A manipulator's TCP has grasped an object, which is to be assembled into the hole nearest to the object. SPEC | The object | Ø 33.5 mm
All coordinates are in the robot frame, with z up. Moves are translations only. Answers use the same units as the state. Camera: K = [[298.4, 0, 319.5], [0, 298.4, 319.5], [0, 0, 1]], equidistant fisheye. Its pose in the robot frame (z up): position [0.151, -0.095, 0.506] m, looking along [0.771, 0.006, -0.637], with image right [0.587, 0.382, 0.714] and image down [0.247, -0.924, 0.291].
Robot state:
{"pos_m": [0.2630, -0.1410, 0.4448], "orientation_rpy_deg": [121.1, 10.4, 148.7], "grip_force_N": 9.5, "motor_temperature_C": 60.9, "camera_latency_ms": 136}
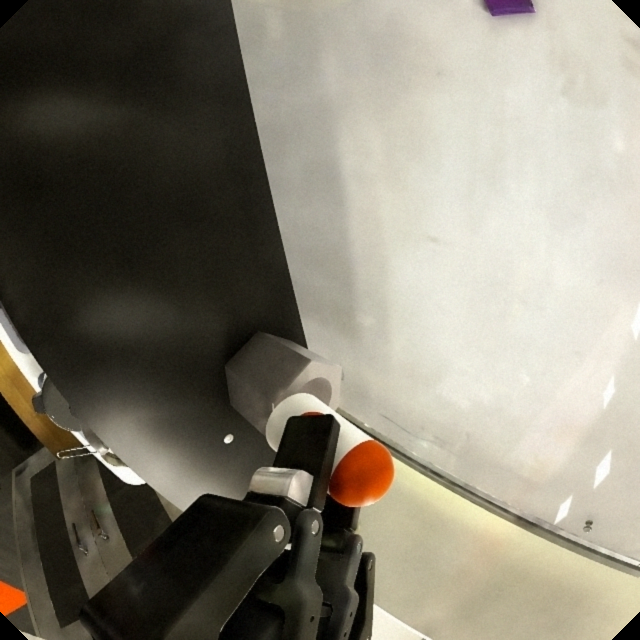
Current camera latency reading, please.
136 ms
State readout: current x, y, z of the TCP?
[0.2630, -0.1410, 0.4448]
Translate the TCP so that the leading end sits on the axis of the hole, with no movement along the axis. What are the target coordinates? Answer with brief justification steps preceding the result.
Now at [0.2630, -0.1410, 0.4448]
Move by [0.0178, 0.0065, 0.0000]
x: 0.2630 + 0.0178 = 0.2808
y: -0.1410 + 0.0065 = -0.1345
z: 0.4448 + 0.0000 = 0.4448
=> [0.2808, -0.1345, 0.4448]
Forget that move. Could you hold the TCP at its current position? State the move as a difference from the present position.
[0.0000, 0.0000, 0.0000]
